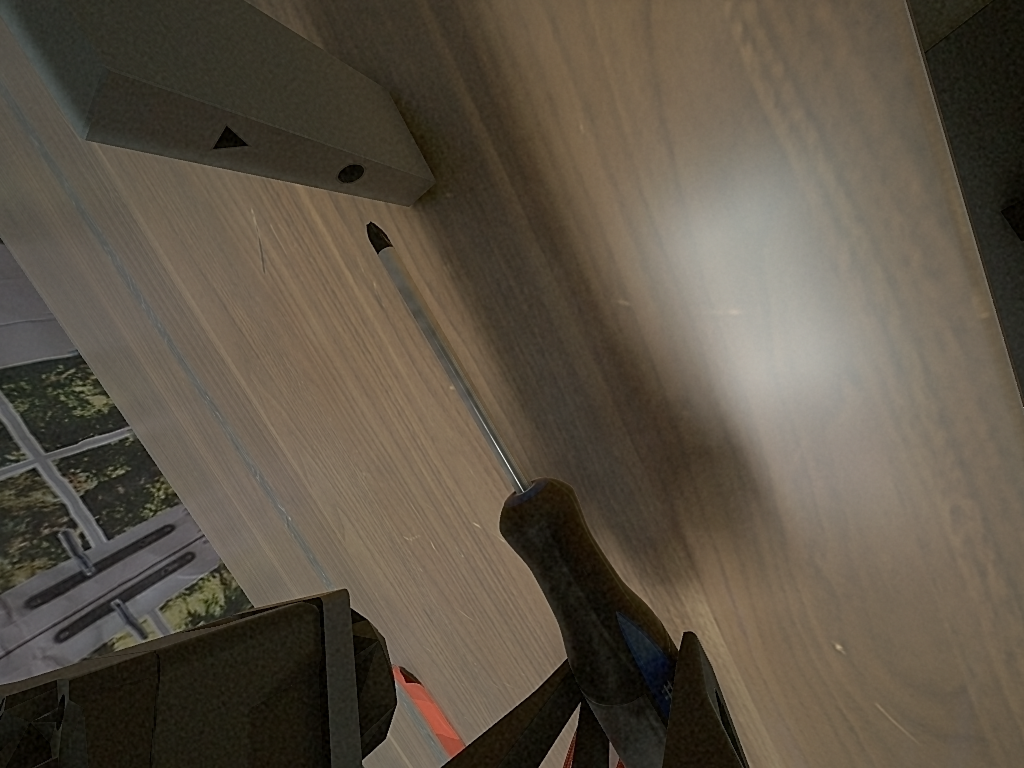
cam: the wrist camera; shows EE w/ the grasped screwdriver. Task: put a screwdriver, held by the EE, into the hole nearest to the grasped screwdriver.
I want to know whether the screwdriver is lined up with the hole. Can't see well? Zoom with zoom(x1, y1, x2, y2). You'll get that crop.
zoom(240, 110, 430, 300)
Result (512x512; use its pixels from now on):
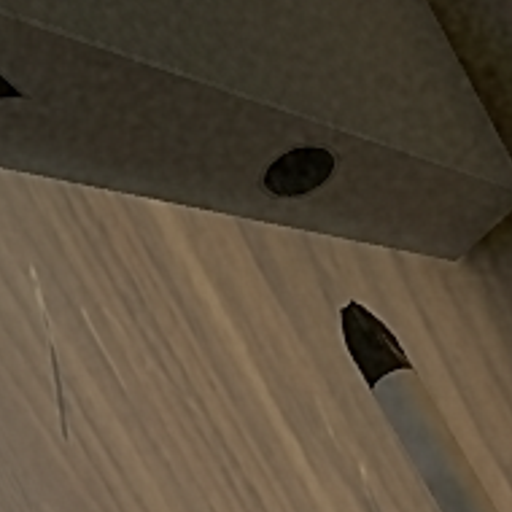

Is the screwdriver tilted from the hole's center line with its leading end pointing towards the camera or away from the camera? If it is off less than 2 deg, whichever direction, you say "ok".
away

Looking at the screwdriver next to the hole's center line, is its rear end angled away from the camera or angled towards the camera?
towards

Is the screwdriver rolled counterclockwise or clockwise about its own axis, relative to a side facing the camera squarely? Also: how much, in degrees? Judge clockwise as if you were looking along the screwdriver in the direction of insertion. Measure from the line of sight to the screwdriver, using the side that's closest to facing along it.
counterclockwise, 20 deg

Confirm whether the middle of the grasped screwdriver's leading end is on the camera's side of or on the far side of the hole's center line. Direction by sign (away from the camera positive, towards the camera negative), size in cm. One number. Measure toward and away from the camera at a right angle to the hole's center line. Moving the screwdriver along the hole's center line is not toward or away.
-0.56

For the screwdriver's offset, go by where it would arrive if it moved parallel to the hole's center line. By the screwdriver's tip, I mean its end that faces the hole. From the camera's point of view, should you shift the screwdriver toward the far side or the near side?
The far side

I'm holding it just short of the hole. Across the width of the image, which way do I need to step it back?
To the right.

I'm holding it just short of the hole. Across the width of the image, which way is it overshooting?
To the left.

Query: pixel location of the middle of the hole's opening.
[299, 172]

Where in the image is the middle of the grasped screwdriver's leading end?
[350, 307]

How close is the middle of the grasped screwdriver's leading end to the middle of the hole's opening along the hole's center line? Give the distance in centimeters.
1.98 cm

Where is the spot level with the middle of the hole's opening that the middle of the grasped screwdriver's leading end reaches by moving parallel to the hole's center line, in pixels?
[265, 156]

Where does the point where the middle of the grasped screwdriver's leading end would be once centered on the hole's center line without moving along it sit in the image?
[380, 316]
